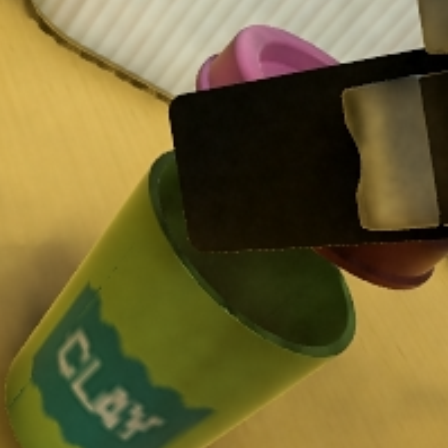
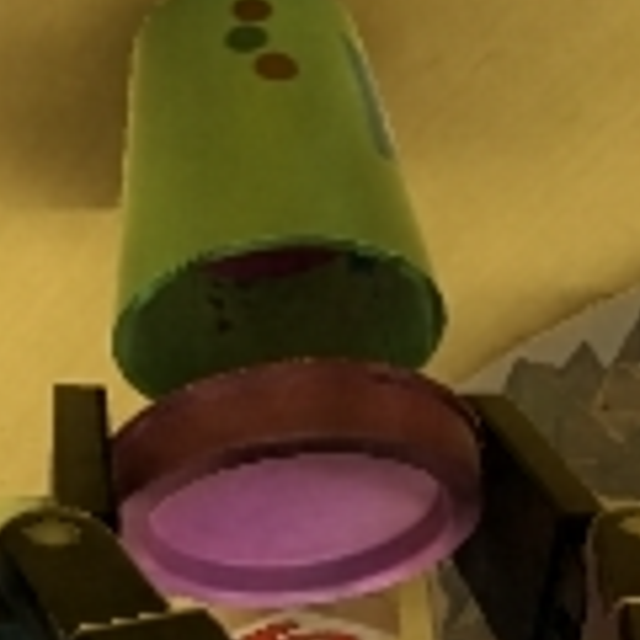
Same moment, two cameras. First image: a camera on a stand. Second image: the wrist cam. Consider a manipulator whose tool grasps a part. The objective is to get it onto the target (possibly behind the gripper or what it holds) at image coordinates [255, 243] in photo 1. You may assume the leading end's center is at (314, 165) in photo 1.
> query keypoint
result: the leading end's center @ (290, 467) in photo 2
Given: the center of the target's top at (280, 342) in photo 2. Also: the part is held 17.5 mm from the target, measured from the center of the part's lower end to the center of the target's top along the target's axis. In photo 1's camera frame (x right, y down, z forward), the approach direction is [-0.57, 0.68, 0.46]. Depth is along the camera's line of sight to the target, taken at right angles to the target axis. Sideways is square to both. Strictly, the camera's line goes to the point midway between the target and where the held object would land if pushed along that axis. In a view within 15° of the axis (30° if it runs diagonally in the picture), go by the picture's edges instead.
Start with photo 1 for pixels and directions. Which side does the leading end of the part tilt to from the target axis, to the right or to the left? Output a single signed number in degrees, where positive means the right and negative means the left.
-1
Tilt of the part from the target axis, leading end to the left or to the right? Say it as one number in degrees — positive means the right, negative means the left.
-1
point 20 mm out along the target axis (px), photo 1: (334, 165)
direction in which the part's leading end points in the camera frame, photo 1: [-0.57, 0.67, 0.47]
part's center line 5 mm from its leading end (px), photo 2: (294, 501)
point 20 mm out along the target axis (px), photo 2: (293, 476)
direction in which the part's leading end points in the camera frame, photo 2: [0.01, -0.77, 0.63]
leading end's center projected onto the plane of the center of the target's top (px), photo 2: (279, 351)
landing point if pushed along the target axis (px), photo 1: (247, 234)
